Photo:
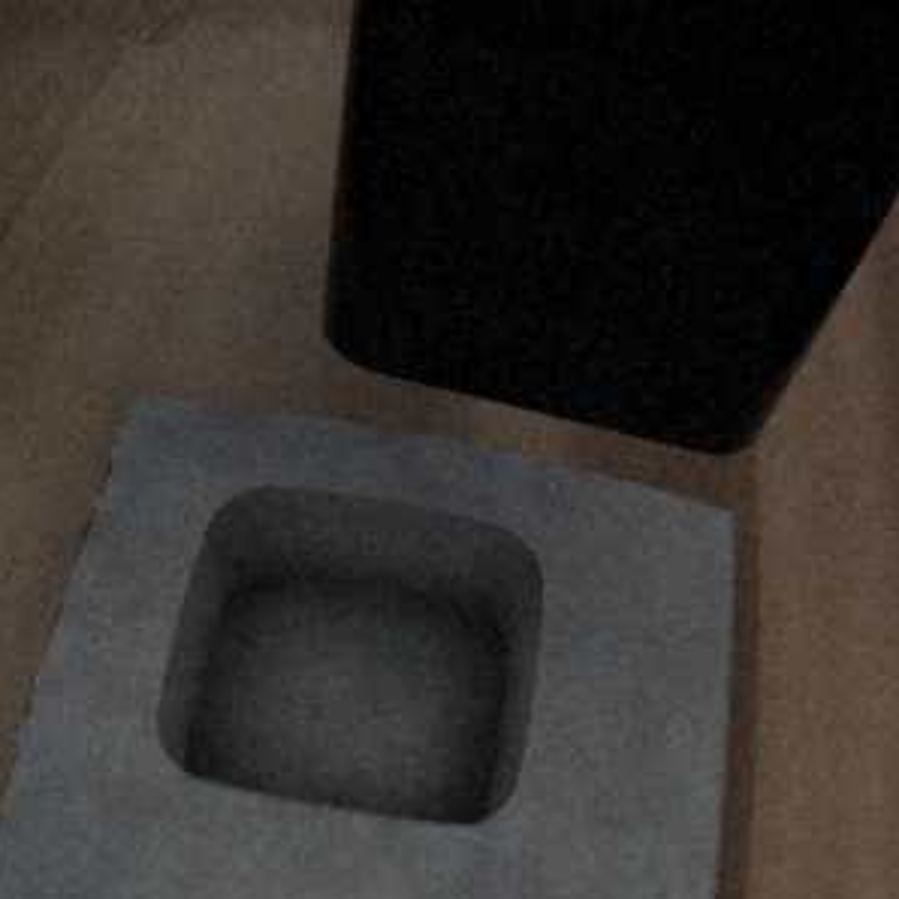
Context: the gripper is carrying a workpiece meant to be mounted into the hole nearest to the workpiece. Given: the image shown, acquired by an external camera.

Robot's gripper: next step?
Tilt the workpiece's upper end 9 degrees toward the camera, pivoting on its lower end. Move the workpiece 9.0 mm left and 17.1 mm toward the camera. Then push it straight in.

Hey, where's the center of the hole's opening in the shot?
[357, 640]

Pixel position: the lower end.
[549, 298]

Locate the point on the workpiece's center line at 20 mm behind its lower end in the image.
[620, 66]

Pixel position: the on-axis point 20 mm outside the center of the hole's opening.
[372, 519]

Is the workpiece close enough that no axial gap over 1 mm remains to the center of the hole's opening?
No

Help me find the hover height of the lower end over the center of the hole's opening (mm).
30.4 mm

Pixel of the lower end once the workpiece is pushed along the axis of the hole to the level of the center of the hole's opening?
[483, 516]

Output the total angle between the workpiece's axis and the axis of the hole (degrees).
9 degrees
